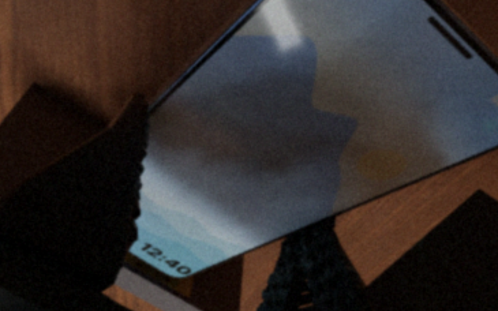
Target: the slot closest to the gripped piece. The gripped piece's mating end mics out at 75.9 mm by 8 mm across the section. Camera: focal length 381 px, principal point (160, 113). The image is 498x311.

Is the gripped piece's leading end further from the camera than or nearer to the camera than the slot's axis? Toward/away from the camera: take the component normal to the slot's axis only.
Nearer

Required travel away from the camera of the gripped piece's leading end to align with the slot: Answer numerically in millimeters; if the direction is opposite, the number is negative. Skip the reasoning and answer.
3

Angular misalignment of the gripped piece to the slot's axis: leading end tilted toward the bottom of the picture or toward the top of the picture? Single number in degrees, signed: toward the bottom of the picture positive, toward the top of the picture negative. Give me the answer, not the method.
0.3

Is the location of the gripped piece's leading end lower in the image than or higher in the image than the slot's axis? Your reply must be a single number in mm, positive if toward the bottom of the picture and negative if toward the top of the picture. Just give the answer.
-2

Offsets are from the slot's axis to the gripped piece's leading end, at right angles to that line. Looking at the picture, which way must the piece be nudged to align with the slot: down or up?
Down
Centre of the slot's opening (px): (119, 245)
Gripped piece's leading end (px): (119, 239)
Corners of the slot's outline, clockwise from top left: (57, 198), (180, 270), (177, 288), (48, 215)
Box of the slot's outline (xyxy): [48, 198, 180, 288]
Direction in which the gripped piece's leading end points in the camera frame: [-0.56, 0.53, 0.64]
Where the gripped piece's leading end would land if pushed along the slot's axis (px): (112, 243)
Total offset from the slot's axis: 4 mm
